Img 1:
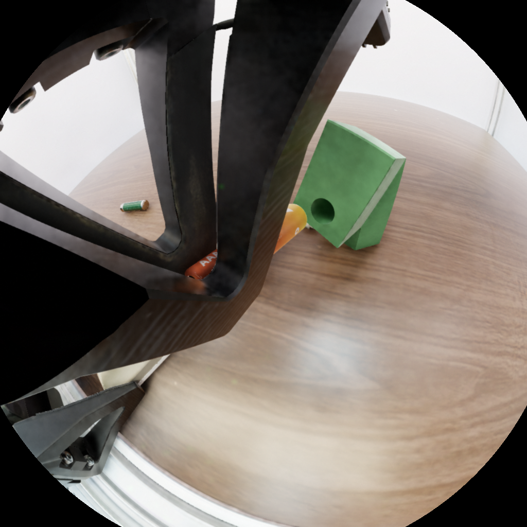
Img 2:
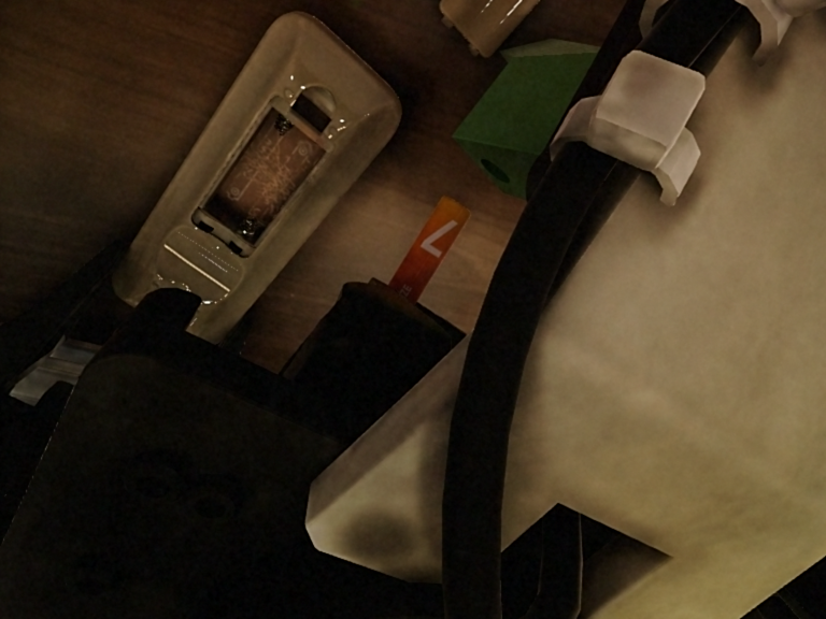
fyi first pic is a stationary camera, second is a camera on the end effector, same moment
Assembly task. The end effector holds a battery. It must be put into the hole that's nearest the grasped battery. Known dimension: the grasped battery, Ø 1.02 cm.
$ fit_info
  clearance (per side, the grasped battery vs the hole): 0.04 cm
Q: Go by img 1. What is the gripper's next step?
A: Tilt the battery's rear end 6.2° toward the top of the picture and 4.0° further from the camera, pivoting on its leading end. Move the battery 3 mm toward the bottom of the picture and 2 mm nearer to the camera. Then push it straight in.
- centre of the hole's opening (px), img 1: (322, 211)
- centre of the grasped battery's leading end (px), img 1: (294, 216)
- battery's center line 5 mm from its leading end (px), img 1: (287, 222)
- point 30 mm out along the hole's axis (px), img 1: (272, 238)
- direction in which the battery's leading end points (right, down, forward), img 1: [0.60, -0.52, 0.61]
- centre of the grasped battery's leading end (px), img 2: (457, 204)
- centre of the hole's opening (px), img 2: (495, 171)
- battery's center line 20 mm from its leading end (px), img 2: (422, 261)
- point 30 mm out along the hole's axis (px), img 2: (432, 250)
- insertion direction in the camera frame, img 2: [0.62, -0.78, -0.05]
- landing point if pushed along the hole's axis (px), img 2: (489, 164)
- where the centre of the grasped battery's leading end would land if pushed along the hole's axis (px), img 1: (316, 206)
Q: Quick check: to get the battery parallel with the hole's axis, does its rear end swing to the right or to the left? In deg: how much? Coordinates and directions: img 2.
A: 6.4° left
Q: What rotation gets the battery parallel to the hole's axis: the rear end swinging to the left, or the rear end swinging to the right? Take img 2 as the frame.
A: left
